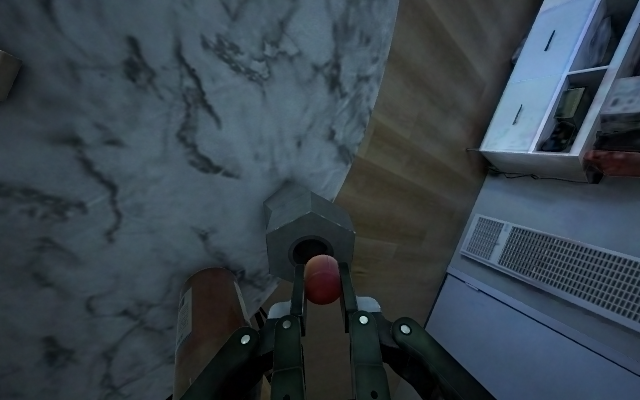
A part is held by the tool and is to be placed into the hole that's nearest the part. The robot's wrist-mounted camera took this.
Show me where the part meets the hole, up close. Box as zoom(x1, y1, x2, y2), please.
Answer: zoom(270, 230, 370, 330)
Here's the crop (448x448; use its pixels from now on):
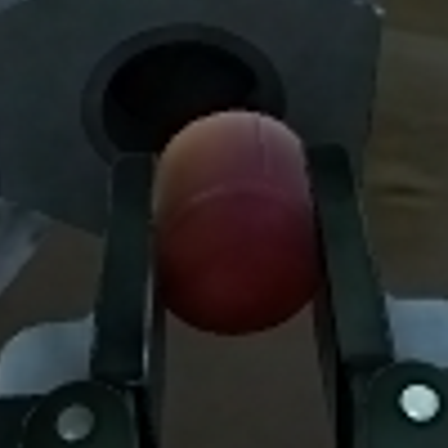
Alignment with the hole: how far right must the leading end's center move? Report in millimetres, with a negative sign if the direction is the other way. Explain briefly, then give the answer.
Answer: Leading end at (233, 181), hole at (183, 109)
Gap along the axis ≈ 18.7 mm
Pushed straight in, it lands at (225, 104)
Its miss has a component of 42.6 px right
Scale that way ≈ 5.77 px/mm
Offset = 42.6 / 5.77 = 7.4 mm
Answer: -7.4
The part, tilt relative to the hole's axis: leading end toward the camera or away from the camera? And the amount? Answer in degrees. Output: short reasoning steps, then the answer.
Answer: If it were straight, the part would be seen about 43° from end-on
It's seen about 35° from end-on
Its rear end leans 43 - 35 = 8° toward the camera, so its leading end points away from the camera
Answer: Away, 8°
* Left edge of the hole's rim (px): (100, 116)
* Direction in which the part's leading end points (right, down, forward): [-0.05, -0.28, 0.96]
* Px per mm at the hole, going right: 5.8
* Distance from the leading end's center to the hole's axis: 7.4 mm
